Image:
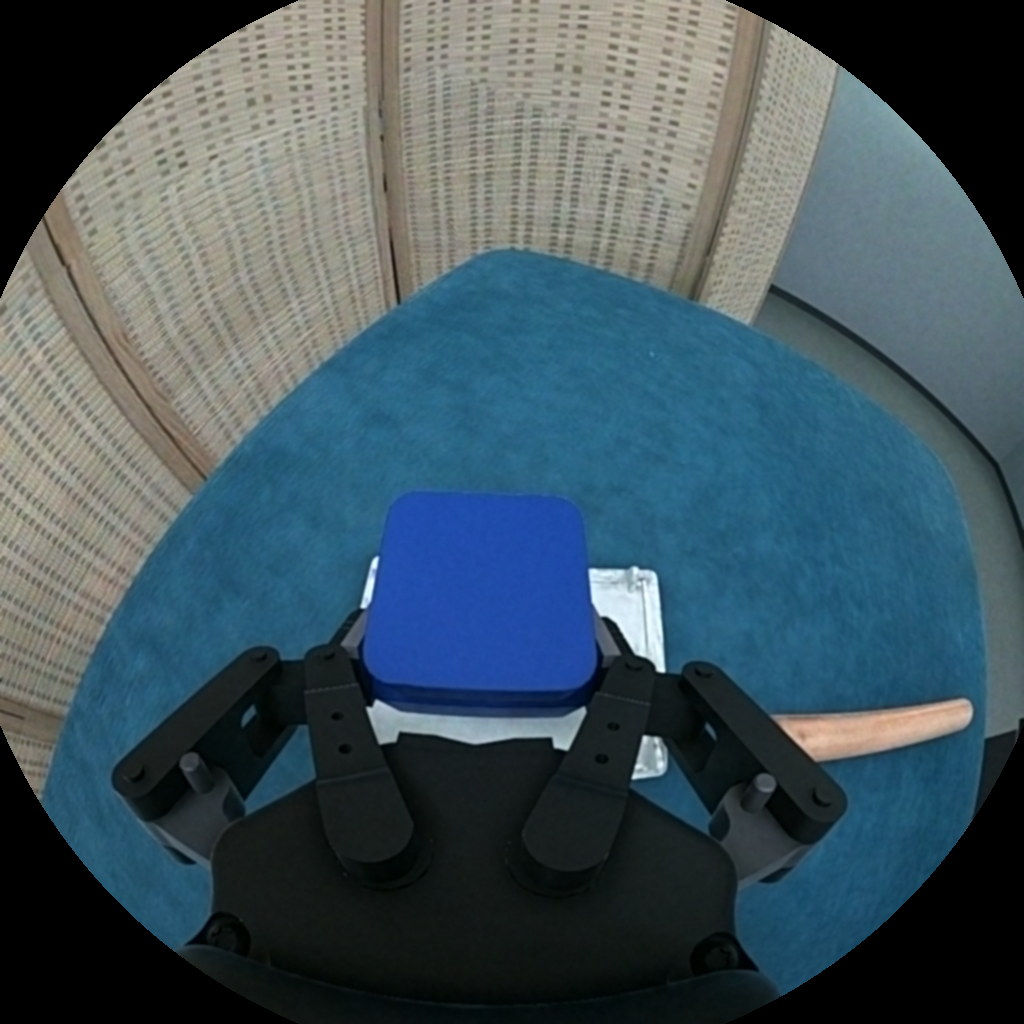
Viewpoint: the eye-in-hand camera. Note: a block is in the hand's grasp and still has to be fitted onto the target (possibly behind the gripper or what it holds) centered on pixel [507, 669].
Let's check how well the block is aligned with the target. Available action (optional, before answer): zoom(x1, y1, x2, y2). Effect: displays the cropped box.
zoom(160, 390, 740, 970)
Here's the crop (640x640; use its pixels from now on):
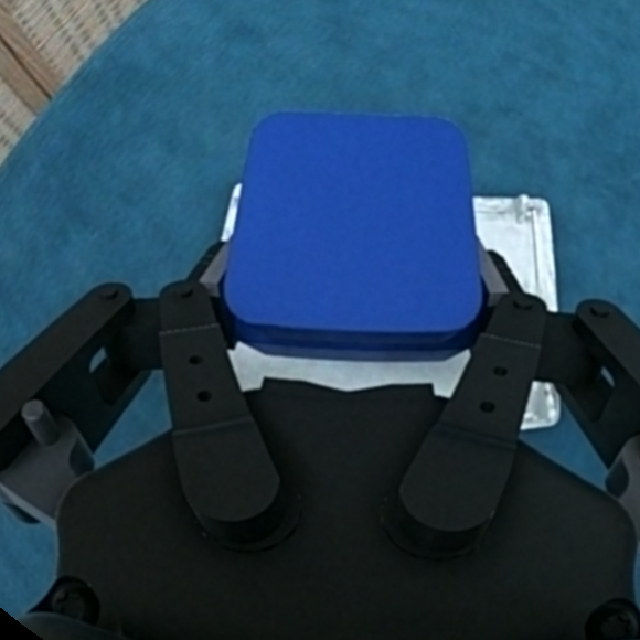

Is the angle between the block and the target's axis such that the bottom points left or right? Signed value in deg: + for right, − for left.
-1

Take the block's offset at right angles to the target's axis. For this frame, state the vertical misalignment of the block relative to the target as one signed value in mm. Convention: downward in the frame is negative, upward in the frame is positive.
+10.1 mm

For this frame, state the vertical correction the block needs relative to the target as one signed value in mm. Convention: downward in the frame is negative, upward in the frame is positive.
-10.1 mm

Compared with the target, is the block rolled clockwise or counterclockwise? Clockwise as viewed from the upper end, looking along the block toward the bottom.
Counterclockwise

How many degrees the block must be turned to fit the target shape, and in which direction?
2° clockwise

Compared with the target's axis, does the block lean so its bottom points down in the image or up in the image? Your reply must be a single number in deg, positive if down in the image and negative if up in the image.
4
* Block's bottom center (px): (356, 275)
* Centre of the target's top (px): (383, 308)
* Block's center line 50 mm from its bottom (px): (355, 221)
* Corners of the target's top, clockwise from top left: (228, 179), (547, 198), (561, 424), (191, 408)
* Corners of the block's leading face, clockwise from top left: (280, 194), (438, 200), (446, 361), (262, 355)
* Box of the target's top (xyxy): [191, 179, 561, 424]
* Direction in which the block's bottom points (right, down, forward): [-0.06, 0.58, 0.81]
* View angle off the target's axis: 8°
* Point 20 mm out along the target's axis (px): (385, 301)

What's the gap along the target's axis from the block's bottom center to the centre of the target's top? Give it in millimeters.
Can't tell exactly when looking along the axis: probably 11 to 29 mm. A look from the side would help.
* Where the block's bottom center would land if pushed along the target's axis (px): (357, 283)
